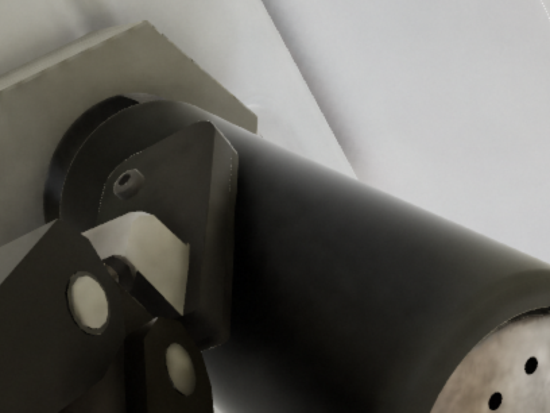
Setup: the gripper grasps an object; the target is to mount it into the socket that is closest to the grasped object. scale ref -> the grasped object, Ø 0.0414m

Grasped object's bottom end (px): (151, 194)
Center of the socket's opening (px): (136, 193)
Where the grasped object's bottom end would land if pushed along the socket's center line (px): (135, 192)
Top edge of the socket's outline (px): (152, 94)
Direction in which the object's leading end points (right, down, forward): [-0.43, -0.11, 0.89]
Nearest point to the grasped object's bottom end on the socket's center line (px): (152, 196)
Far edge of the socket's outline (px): (216, 206)
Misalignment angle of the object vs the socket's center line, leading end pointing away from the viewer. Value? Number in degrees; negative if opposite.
4.2
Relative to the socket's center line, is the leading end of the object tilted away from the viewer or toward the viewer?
Away
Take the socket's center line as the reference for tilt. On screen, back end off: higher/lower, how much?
Lower, 13.2°
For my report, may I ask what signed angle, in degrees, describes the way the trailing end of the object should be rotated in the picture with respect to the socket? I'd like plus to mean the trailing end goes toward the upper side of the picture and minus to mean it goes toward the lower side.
+13.2°
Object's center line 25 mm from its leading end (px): (207, 236)
